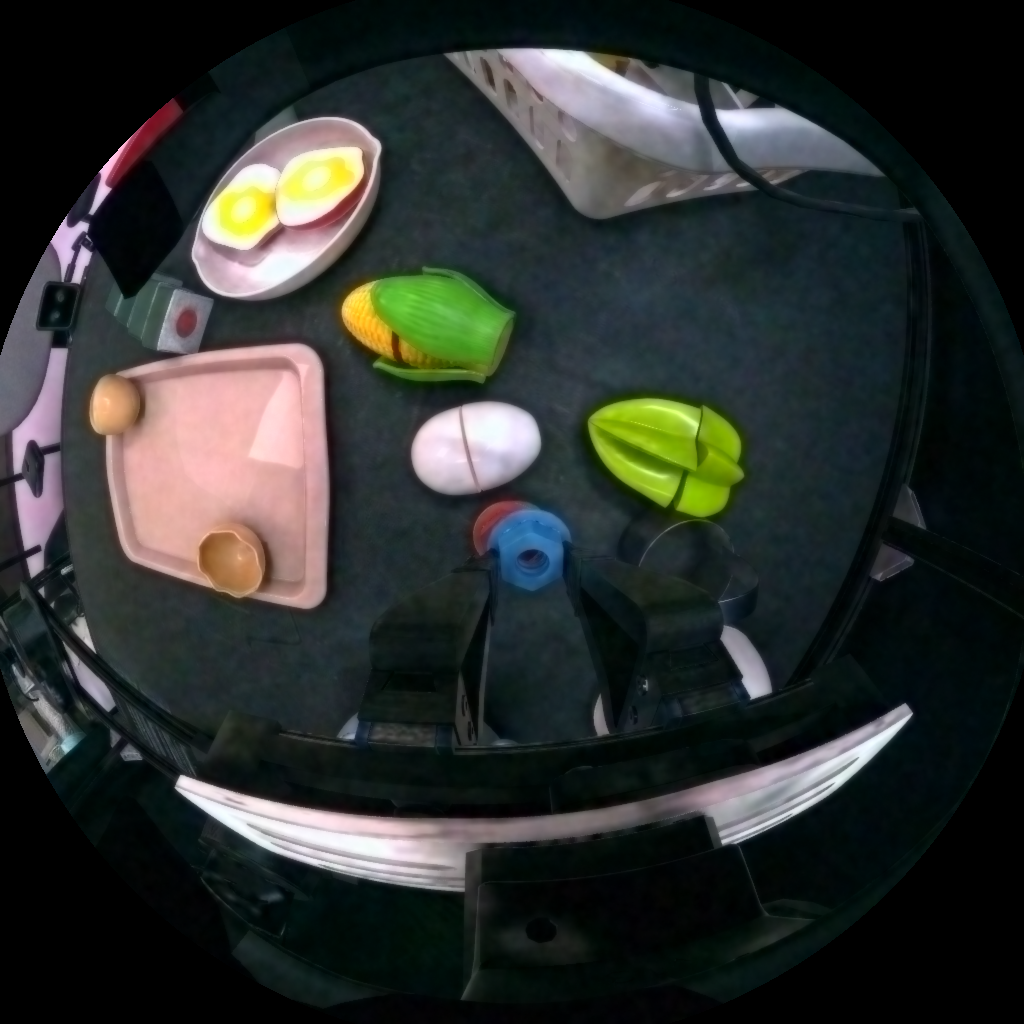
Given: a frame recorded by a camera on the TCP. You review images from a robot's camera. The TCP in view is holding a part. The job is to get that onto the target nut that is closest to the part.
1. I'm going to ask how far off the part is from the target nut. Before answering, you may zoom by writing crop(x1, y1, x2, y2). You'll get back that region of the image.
crop(450, 450, 610, 610)
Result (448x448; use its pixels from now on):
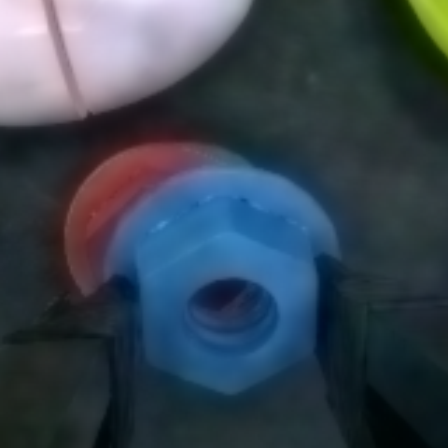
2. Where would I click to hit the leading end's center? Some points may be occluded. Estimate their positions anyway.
[222, 268]
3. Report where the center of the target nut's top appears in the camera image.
[167, 265]
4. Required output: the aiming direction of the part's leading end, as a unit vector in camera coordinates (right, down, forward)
[-0.04, -0.44, 0.89]
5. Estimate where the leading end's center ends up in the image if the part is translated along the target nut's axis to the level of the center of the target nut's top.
[217, 238]
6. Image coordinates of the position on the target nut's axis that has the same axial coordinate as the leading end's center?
[168, 296]
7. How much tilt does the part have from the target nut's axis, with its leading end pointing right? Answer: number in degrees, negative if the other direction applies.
-0.4
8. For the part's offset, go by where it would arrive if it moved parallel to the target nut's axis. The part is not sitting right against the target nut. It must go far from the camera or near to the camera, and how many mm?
Far from the camera, by 4 mm.
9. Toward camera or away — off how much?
4 mm toward the camera.
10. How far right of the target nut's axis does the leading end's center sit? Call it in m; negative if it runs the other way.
0.008
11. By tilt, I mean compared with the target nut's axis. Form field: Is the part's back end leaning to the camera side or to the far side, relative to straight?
The back end leans 11.2° to the far side.
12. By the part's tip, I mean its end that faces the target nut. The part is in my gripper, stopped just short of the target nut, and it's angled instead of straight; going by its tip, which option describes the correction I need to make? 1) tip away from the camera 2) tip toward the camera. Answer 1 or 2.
1
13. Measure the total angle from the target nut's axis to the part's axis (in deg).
11.2 degrees
